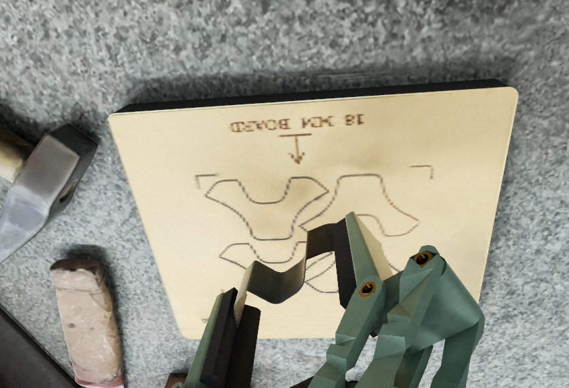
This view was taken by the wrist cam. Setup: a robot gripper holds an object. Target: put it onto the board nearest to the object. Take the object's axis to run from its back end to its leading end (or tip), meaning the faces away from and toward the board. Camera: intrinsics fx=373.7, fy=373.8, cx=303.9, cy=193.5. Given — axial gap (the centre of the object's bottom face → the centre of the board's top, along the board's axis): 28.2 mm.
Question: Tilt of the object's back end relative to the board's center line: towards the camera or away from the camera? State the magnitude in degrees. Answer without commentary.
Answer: 3° towards
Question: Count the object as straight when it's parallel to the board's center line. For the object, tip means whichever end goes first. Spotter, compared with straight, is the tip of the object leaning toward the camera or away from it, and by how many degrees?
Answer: Away from the camera, 3°
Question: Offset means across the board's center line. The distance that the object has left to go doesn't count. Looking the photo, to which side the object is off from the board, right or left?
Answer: Left
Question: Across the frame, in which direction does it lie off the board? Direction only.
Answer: left
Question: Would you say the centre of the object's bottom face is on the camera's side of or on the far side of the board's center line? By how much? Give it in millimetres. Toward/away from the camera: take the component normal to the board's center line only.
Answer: 9.8 mm to the camera's side
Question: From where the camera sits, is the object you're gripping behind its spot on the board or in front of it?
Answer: In front
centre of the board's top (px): x=314, y=240
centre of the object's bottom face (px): x=288, y=255
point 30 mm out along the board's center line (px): x=313, y=275
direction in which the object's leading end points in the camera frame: [0.05, -0.43, 0.90]
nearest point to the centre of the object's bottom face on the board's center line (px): x=313, y=272
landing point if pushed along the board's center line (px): x=292, y=224
